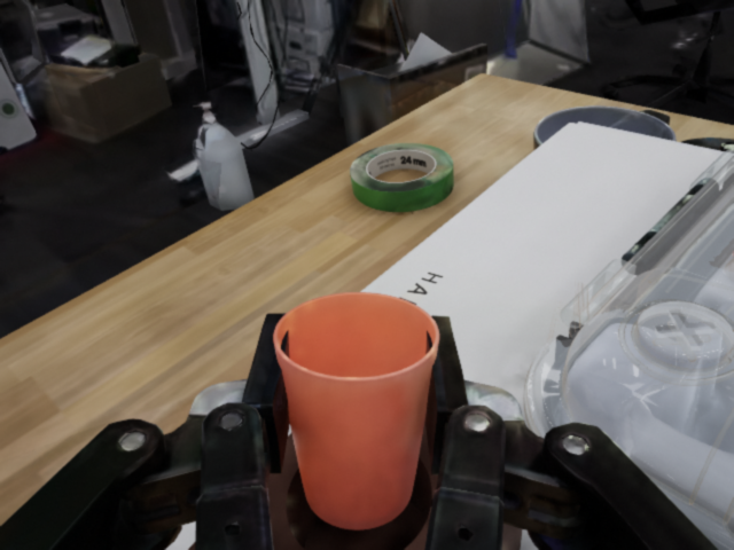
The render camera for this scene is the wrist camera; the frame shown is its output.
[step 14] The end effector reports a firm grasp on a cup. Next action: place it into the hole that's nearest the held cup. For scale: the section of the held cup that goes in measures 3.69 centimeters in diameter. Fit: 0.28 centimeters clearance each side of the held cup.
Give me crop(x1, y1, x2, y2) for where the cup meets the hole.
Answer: crop(160, 240, 470, 550)
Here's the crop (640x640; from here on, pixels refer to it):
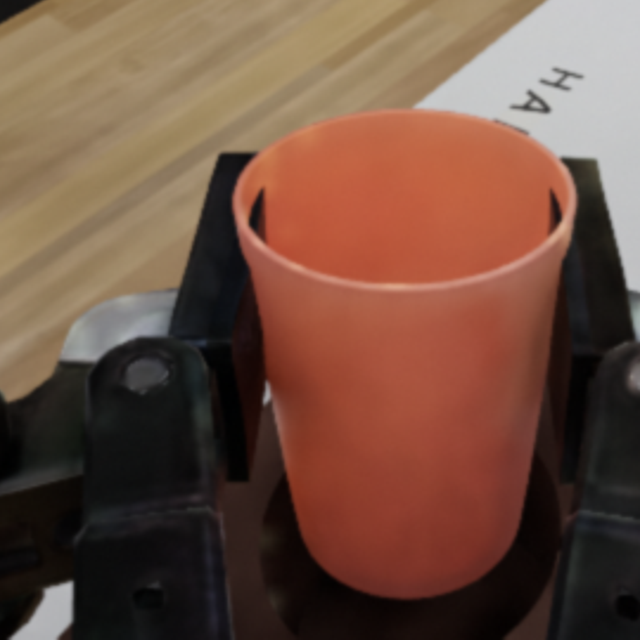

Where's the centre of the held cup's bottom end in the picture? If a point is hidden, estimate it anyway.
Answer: (410,515)

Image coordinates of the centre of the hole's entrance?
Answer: (409,525)

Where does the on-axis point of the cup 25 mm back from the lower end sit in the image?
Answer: (408,369)

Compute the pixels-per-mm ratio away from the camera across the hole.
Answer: 6.4

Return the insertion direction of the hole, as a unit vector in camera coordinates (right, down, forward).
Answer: [0.10, 0.79, 0.61]

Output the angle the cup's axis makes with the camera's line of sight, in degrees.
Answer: 45 degrees

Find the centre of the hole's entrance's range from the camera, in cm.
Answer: 18.6 cm

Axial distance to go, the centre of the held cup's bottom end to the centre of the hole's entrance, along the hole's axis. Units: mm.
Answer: 3.5 mm

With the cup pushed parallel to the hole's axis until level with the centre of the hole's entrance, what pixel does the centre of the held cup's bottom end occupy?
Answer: (413,529)

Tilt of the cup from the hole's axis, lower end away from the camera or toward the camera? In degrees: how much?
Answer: Toward, 11 degrees

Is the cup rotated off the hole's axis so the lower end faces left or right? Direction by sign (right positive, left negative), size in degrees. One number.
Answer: -7

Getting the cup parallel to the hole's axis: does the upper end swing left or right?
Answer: Left
